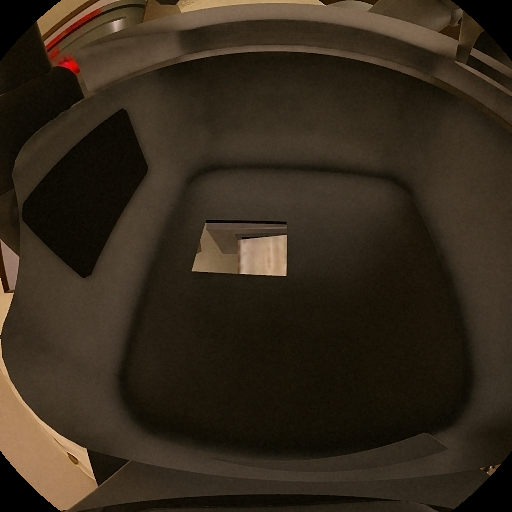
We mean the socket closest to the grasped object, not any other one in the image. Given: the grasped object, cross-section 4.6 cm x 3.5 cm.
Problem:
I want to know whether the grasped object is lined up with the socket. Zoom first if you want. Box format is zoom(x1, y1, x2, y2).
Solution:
zoom(210, 160, 380, 330)
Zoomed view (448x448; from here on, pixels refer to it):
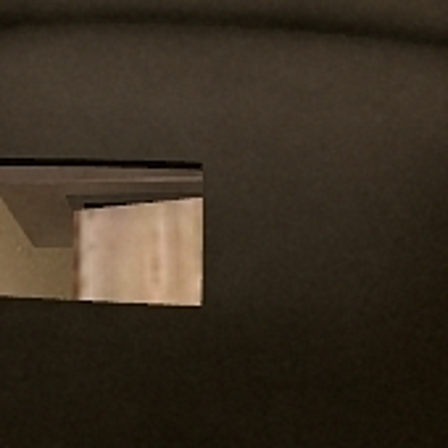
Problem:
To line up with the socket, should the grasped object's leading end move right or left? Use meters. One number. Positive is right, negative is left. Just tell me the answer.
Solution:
-0.003
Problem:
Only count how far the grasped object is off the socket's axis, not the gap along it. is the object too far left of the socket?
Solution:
no
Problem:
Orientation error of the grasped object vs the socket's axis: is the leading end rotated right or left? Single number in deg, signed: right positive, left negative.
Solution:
-1
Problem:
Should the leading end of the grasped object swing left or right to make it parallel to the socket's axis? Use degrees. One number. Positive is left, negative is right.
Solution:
-1
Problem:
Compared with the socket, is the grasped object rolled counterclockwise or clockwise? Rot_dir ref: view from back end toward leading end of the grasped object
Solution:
counterclockwise
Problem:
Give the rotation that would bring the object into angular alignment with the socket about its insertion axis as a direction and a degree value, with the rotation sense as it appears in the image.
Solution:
clockwise 12 deg
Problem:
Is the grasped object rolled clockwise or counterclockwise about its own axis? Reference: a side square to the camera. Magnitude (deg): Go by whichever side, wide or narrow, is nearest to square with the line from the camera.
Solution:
9° counterclockwise
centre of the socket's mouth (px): x=162, y=218
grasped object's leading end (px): x=175, y=224
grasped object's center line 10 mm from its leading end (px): x=176, y=259
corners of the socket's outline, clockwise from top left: x=65, y=194, x=261, y=192, x=240, y=238, x=82, y=240
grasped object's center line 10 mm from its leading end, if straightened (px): x=176, y=259
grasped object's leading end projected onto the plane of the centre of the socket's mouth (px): x=174, y=214
